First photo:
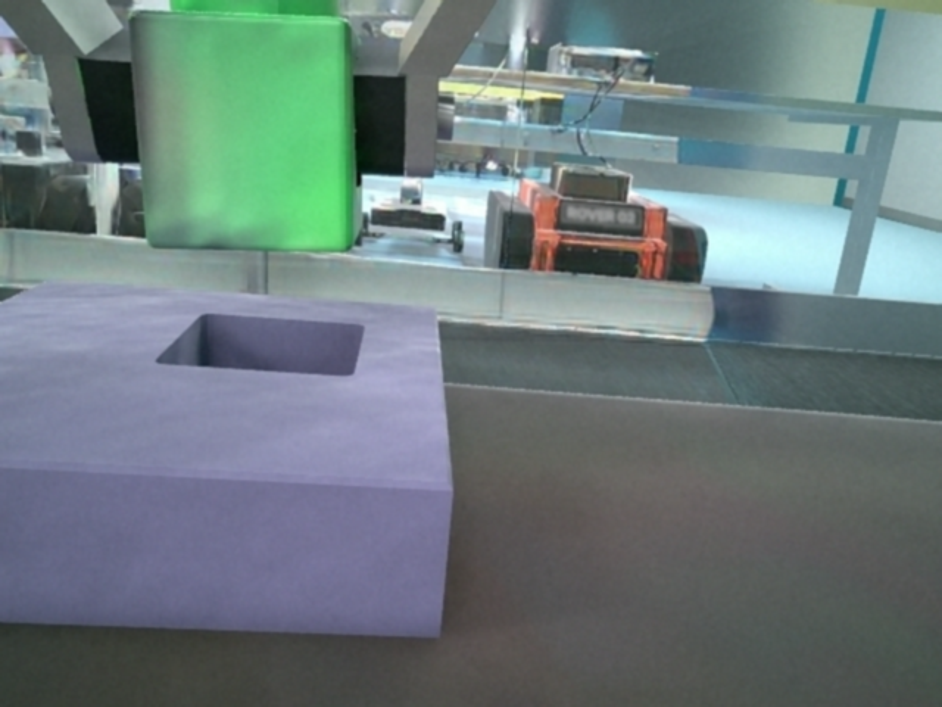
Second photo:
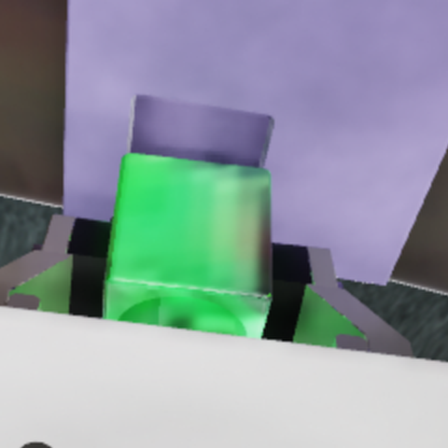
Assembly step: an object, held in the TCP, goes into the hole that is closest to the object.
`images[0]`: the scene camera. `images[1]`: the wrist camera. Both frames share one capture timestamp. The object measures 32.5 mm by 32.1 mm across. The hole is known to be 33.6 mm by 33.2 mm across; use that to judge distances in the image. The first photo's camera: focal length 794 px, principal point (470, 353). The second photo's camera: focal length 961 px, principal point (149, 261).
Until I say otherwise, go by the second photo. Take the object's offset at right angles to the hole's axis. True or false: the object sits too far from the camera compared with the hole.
False

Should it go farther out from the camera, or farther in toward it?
Farther out from the camera, 3.5 mm.
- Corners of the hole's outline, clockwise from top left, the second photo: (131, 93), (276, 115), (252, 214), (122, 194)
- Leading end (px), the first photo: (266, 237)
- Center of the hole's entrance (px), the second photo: (195, 157)
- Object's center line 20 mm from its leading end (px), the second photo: (185, 278)
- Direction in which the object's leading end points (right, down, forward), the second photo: [0.08, -0.78, 0.62]
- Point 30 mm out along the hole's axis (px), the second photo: (181, 251)
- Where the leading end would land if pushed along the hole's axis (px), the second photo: (198, 146)
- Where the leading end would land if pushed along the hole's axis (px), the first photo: (265, 347)

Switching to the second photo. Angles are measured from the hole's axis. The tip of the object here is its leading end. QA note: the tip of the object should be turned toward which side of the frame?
Right

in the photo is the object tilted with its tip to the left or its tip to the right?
left
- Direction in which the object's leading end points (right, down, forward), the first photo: [-0.03, 0.96, 0.28]
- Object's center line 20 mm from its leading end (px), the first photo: (261, 118)
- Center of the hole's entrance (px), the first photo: (271, 341)
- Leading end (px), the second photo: (189, 208)

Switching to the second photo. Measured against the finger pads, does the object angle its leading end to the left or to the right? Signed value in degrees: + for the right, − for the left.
-1

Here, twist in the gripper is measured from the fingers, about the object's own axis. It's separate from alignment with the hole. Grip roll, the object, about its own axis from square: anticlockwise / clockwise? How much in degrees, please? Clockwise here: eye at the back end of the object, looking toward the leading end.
1 degree anticlockwise

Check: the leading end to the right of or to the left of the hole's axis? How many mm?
0.5 mm right
